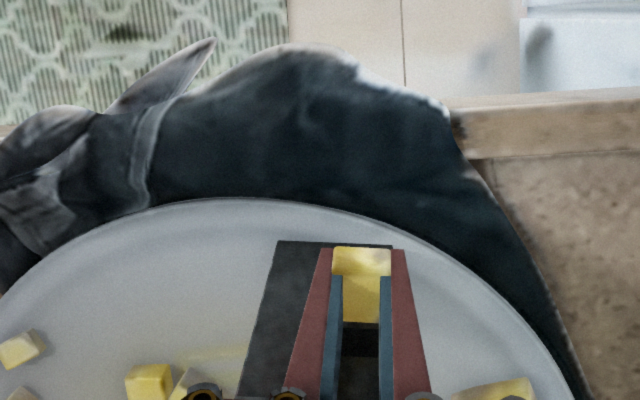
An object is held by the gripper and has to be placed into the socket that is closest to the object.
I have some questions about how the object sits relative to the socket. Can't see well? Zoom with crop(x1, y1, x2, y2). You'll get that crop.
crop(290, 220, 470, 400)
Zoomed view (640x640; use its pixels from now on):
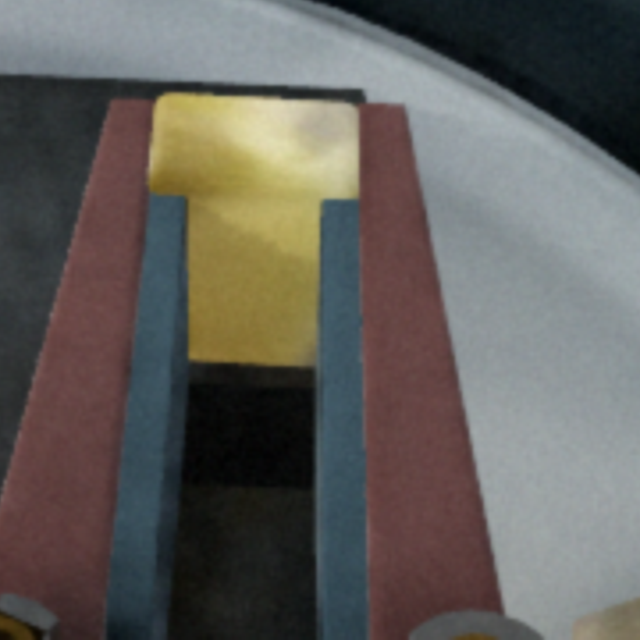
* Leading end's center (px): [247, 318]
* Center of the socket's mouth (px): [239, 433]
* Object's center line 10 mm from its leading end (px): [251, 228]
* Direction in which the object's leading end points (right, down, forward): [-0.01, 0.86, 0.51]
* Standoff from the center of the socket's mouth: 6.3 mm
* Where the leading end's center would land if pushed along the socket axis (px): [243, 382]
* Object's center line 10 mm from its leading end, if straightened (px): [252, 213]
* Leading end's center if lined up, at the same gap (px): [243, 366]
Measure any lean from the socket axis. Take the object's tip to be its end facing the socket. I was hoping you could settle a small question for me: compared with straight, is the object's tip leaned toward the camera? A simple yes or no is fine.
No
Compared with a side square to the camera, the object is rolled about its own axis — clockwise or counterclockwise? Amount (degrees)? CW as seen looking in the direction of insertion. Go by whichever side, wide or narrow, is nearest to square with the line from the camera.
0°
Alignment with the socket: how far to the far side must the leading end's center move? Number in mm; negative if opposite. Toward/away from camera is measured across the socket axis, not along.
-9.3
